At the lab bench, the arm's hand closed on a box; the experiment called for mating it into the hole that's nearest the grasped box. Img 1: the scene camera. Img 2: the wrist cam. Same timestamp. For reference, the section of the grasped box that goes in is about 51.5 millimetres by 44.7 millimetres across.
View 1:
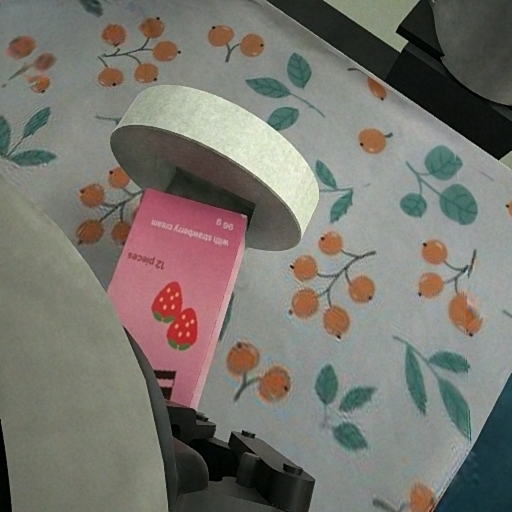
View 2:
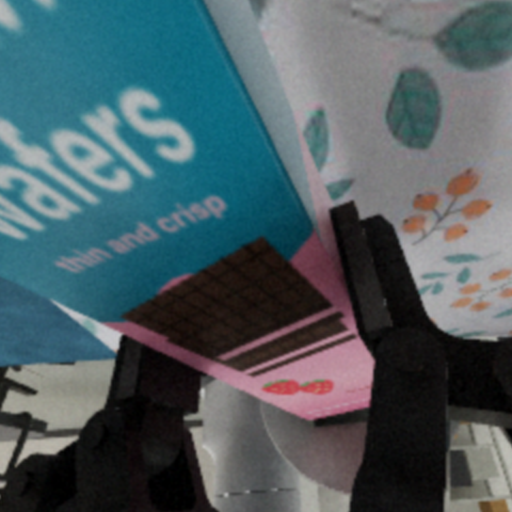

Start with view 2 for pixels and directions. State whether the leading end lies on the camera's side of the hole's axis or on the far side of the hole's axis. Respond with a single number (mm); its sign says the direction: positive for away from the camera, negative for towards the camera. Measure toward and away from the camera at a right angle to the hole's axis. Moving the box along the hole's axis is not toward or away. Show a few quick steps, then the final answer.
View 2: leading end at [348, 365], hole at [355, 376]
View 1: leading end at [200, 217], hole at [204, 198]
Let g be the gap along the axis, d the offset away from view 2's camera, and s the offset to the right in view 2
s ≈ -1.8 mm
In view 2 it looks 5.8 mm out along the axis: 0.28 g + 0.96 d + 0.02 s = 5.8
In view 1 it looks 9.6 mm out along the axis: 0.94 g + 0.32 d + 0.12 s = 9.6
Solving: g = 9.3 mm, d = 3.4 mm
Answer: 3.4
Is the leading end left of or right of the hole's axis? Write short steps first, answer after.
Leading end at [348, 365], hole at [355, 376]
Gap along the axis ≈ 9.3 mm
Pushed straight in, it lands at [350, 371]
Its miss has a component of 3.3 px left
Scale that way ≈ 1.83 px/mm
Offset = 3.3 / 1.83 = 1.8 mm
Answer: Left
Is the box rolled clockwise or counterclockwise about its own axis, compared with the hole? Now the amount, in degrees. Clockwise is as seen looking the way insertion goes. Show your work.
Across its leading end, its midline runs from [303, 377] to [396, 353]
Matched to the hole, that would run from [303, 373] to [397, 357]
So it's rolled about 5° counterclockwise
Answer: Counterclockwise, 5 deg
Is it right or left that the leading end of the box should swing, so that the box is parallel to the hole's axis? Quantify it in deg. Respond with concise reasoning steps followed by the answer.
Leading end at [348, 365]
50 mm back along its center line: [318, 331]
If it were straight, that would be at [337, 327]
The difference has a component of 19.3 px left
At about 2.45 px/mm, that's 19.3 / 2.45 = 7.9 mm
Its rear end leans asin(7.9 / 50) = 9° that way, so its leading end points right
Answer: Left, 9 deg
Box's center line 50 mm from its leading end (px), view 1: [169, 307]
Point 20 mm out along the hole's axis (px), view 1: [187, 230]
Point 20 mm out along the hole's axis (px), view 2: [352, 364]
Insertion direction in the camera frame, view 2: [0.19, 0.54, 0.82]
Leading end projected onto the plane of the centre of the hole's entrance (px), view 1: [208, 202]
